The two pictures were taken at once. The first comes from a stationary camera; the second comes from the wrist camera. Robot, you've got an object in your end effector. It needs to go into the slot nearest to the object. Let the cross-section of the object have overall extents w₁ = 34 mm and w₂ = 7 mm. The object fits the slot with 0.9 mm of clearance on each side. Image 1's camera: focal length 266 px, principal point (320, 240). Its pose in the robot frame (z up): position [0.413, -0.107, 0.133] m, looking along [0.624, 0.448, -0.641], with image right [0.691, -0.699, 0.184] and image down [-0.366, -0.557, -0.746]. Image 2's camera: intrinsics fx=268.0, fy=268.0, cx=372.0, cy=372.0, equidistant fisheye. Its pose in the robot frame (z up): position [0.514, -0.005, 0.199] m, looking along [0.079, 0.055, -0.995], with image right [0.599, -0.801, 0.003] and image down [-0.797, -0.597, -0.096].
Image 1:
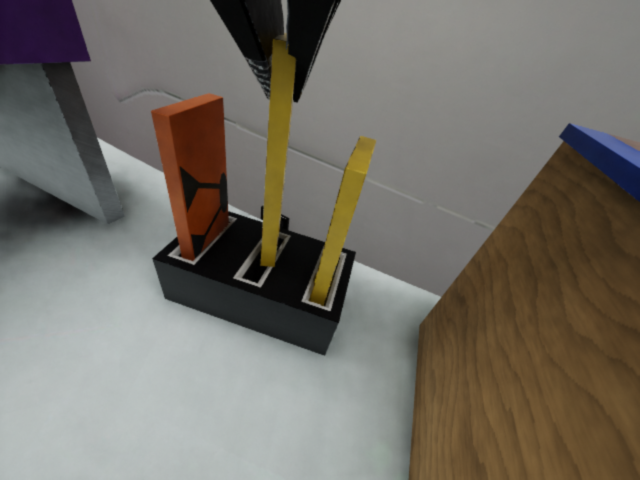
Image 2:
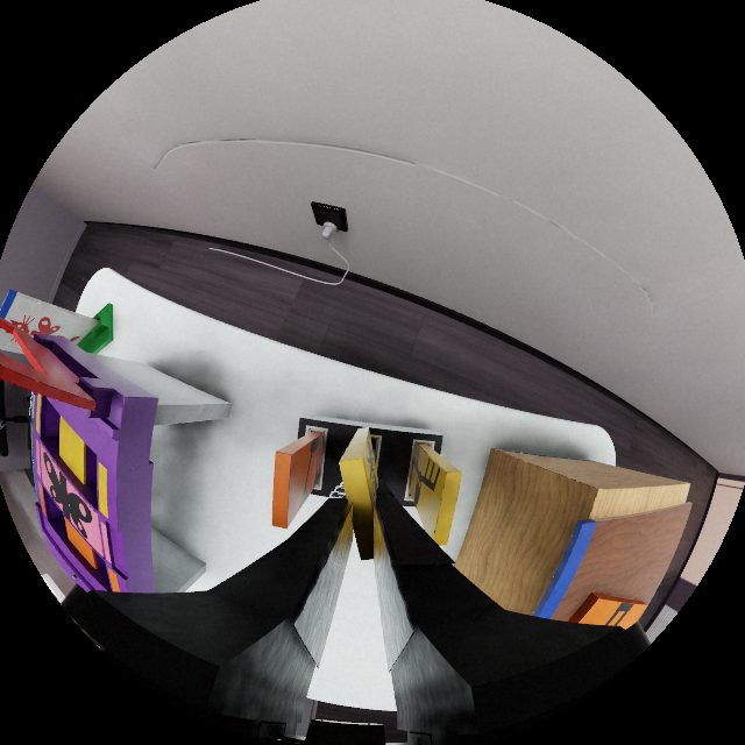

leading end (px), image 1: (271, 244)
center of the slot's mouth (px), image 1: (265, 254)
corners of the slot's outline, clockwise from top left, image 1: (269, 231), (286, 236), (259, 283), (238, 276)
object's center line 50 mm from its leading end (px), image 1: (278, 157)
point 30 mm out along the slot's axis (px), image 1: (268, 207)
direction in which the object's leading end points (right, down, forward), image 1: [-0.18, 0.76, 0.63]
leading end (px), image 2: (367, 454)
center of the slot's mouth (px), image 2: (366, 466)
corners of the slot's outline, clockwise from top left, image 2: (361, 436), (378, 438), (371, 494), (355, 492)
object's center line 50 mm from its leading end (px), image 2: (365, 475)
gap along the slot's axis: 0.6 mm
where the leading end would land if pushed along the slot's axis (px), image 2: (367, 454)
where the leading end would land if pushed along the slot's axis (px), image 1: (270, 245)
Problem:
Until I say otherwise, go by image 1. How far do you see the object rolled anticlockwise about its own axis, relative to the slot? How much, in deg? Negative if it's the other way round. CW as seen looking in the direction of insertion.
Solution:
17
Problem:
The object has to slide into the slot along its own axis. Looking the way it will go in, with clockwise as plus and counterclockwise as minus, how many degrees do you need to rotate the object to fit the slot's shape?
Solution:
+17°
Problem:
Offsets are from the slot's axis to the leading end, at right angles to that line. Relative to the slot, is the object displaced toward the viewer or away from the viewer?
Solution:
Away from the viewer
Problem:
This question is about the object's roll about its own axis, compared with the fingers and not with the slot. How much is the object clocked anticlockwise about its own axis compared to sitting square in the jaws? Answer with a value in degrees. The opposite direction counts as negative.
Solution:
13
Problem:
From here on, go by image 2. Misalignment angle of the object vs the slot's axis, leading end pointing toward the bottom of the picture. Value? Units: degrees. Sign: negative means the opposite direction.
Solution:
1
